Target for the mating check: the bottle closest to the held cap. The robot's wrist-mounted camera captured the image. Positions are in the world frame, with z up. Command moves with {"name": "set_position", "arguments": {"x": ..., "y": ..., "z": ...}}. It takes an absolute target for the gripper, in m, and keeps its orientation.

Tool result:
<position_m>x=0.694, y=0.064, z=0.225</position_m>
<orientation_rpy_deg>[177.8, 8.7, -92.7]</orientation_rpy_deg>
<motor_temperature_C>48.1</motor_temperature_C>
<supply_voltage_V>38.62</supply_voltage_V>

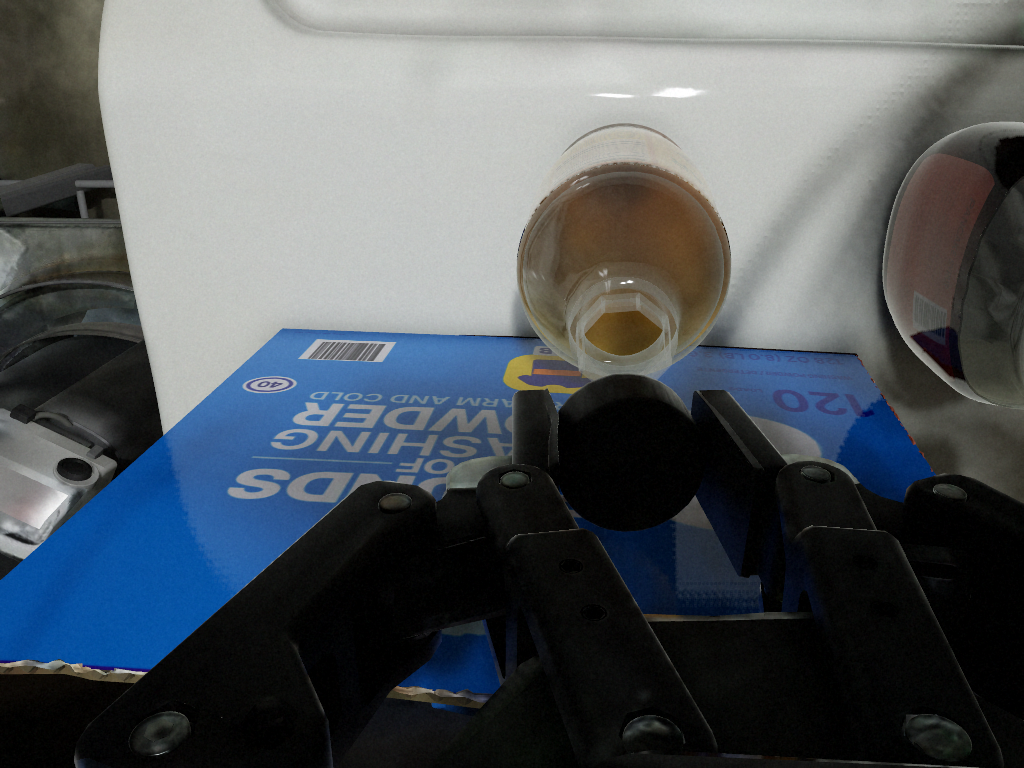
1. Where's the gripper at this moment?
x=0.694, y=0.064, z=0.225

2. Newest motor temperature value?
48.1 C
